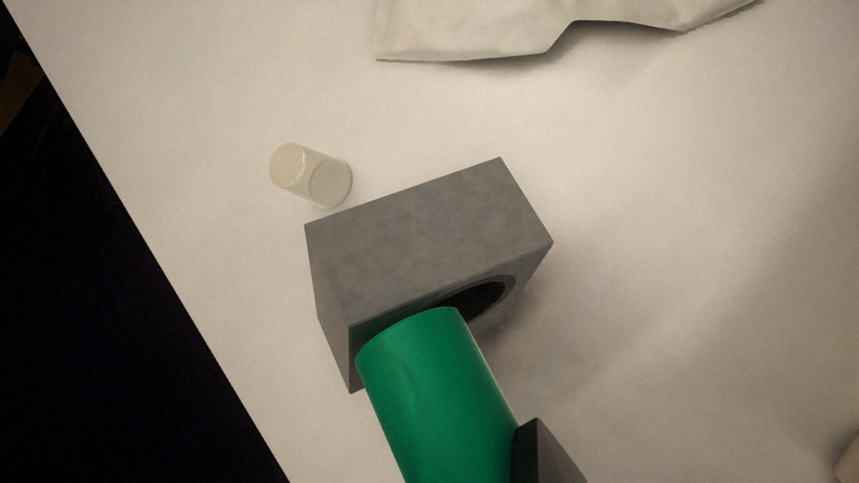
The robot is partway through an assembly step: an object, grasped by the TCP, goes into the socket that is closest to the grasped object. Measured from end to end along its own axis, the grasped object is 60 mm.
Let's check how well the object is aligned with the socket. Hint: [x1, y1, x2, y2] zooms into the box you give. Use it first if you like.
[280, 63, 700, 483]
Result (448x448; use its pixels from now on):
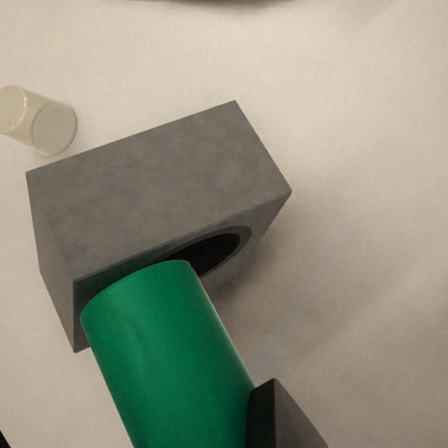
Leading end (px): (135, 291)
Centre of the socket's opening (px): (185, 267)
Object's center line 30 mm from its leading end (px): (190, 405)
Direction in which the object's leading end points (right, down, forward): [-0.44, -0.81, 0.39]
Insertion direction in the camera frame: [-0.44, -0.82, 0.37]
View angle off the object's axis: 74°
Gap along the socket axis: 5.5 mm
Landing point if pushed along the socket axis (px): (126, 271)
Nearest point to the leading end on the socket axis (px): (193, 284)
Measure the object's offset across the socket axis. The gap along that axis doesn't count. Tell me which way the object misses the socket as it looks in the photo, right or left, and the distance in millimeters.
Left, 14.5 millimeters
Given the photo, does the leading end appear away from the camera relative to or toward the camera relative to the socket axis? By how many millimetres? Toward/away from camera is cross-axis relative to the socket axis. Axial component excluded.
Toward, 22.8 mm
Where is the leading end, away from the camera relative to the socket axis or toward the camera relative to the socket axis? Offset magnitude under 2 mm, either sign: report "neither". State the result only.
Toward
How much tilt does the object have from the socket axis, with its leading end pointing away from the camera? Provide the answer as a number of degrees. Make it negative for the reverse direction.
1
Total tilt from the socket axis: 1°
